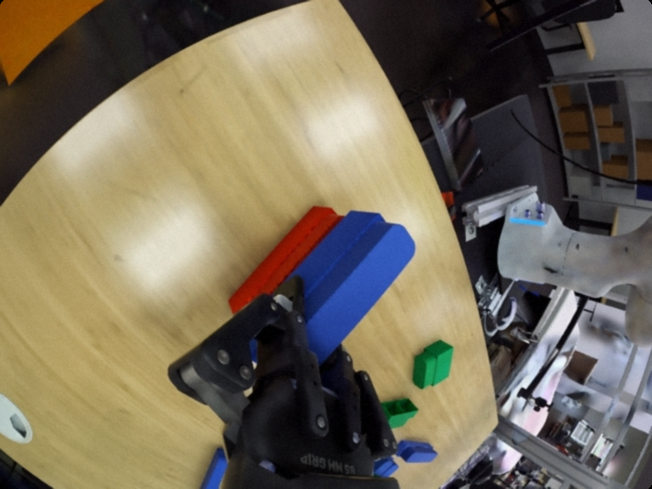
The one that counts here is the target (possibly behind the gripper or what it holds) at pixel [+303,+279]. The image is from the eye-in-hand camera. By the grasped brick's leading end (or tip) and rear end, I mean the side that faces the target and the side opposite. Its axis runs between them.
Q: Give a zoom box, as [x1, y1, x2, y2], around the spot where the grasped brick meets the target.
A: [200, 130, 410, 340]
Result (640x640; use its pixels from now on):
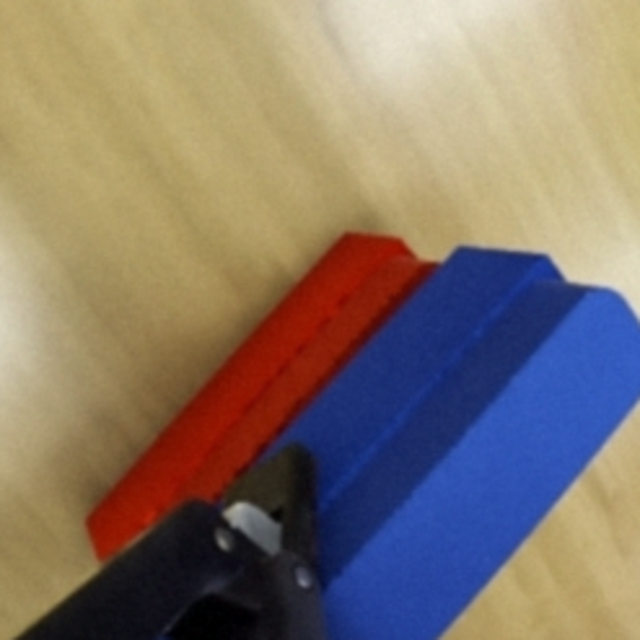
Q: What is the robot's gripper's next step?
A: Shift the grasped brick 1 mm down in the image. Then slide it straight on.
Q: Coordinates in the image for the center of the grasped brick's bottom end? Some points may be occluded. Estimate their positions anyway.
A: (330, 466)
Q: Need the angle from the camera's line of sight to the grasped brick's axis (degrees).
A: 27°
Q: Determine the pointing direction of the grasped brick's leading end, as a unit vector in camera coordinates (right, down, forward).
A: [-0.42, -0.15, 0.89]
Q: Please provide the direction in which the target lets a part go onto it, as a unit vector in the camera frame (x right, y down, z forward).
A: [-0.44, -0.17, 0.88]
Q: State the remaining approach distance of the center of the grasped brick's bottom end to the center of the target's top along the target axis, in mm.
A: 11 mm
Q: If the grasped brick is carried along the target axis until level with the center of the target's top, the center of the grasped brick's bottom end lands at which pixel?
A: (314, 454)
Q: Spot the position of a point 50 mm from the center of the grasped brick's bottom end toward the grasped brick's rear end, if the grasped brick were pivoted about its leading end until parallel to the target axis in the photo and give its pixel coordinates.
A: (428, 538)
